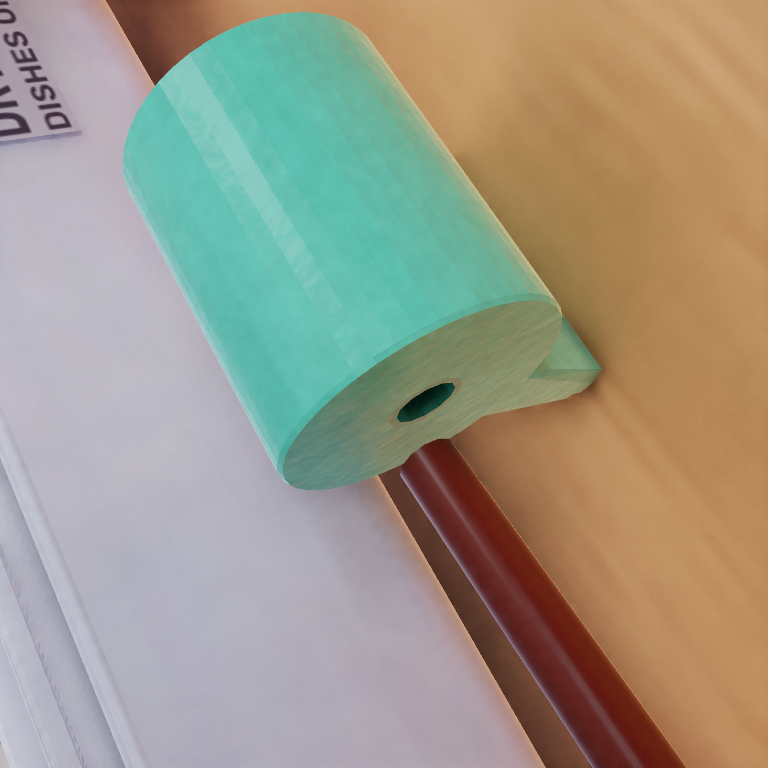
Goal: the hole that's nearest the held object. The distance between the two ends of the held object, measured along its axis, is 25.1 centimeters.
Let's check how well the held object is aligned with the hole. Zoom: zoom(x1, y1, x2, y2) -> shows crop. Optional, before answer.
zoom(260, 340, 640, 720)
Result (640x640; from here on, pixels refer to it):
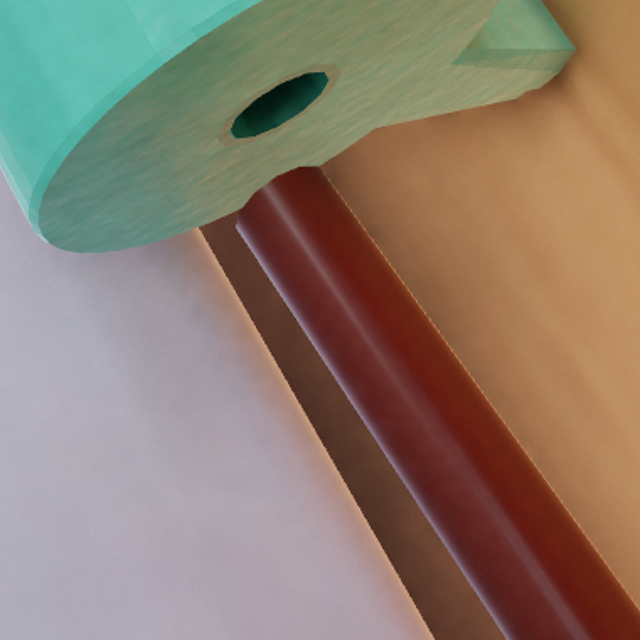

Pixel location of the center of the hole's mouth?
x=279, y=105

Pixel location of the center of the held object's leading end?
x=280, y=200

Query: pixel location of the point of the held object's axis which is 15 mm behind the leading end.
x=414, y=394

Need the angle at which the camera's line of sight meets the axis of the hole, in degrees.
72

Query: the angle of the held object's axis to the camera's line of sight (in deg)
64

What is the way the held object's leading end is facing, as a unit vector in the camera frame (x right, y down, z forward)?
[-0.49, -0.70, 0.52]

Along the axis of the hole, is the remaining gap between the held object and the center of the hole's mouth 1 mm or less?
No

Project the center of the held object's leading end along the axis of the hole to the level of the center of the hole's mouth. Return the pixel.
x=234, y=123

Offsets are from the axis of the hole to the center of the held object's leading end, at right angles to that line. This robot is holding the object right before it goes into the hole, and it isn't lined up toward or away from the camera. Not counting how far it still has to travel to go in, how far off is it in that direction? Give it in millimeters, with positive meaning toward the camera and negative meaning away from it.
+1.8 mm

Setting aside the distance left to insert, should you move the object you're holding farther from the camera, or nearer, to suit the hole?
Farther

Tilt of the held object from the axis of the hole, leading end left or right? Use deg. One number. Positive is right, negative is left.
-3

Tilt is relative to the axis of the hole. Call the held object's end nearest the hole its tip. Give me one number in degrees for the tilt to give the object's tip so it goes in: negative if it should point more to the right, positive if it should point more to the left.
-3°

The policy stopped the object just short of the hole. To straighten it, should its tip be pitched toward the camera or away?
Its tip should be pitched toward the camera.

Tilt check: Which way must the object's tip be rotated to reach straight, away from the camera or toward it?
The tip must be rotated 11° toward the camera.
